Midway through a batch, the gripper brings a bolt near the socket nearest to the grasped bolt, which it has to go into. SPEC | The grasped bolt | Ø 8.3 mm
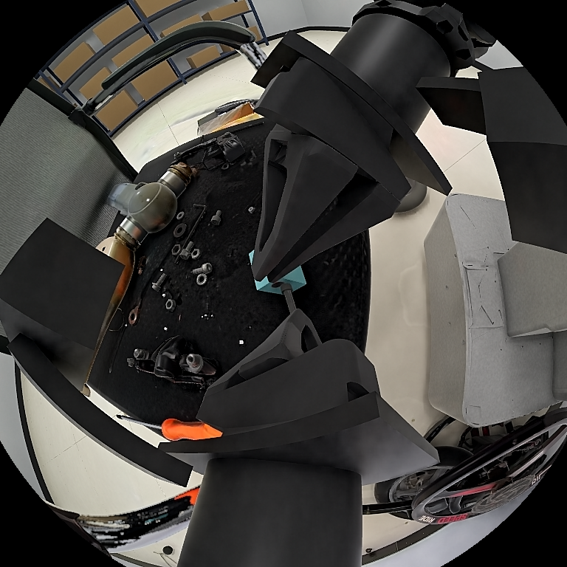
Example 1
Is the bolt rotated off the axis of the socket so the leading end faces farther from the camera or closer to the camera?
Farther
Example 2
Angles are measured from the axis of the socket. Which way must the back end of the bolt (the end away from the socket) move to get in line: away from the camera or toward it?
Away from the camera
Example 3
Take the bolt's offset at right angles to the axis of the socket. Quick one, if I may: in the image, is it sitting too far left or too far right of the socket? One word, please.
right
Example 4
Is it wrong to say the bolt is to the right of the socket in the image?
No
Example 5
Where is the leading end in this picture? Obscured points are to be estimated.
(285, 285)
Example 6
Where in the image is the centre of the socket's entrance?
(277, 284)
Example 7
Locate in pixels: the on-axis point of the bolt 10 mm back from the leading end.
(288, 297)
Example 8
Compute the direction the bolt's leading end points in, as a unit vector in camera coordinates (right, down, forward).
[-0.24, -0.82, 0.51]
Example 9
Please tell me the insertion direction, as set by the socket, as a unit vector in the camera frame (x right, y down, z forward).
[-0.25, -0.89, 0.38]
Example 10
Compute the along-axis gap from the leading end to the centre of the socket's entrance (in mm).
2
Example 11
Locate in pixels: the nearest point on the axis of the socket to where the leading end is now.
(278, 287)
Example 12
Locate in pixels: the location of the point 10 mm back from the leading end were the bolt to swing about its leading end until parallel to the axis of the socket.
(289, 298)
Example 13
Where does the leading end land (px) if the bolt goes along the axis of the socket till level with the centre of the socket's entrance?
(284, 282)
